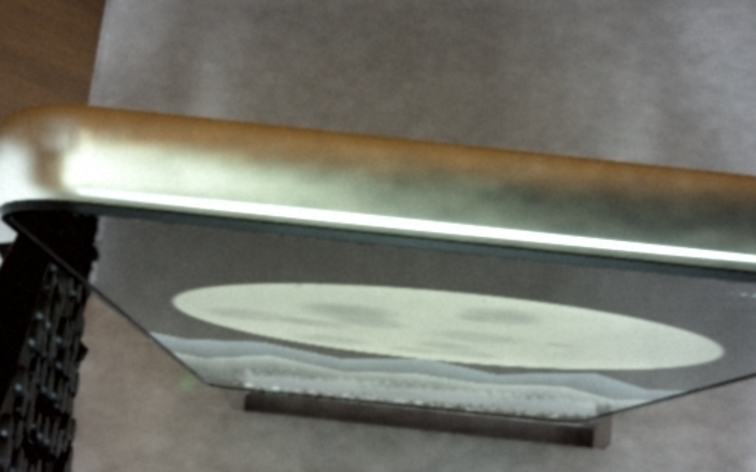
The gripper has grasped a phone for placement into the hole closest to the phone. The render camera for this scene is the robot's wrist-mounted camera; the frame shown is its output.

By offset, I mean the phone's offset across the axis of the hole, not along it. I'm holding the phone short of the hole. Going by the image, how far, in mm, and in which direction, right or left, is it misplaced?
5 mm, left
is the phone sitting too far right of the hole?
no
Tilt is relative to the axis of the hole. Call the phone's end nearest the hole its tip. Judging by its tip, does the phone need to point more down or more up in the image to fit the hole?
down
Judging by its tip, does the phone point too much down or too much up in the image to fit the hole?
up
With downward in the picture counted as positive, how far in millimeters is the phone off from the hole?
-3 mm
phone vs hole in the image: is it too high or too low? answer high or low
high
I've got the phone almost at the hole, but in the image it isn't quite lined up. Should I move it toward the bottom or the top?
bottom
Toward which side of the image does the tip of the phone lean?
Left
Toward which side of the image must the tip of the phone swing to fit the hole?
Right
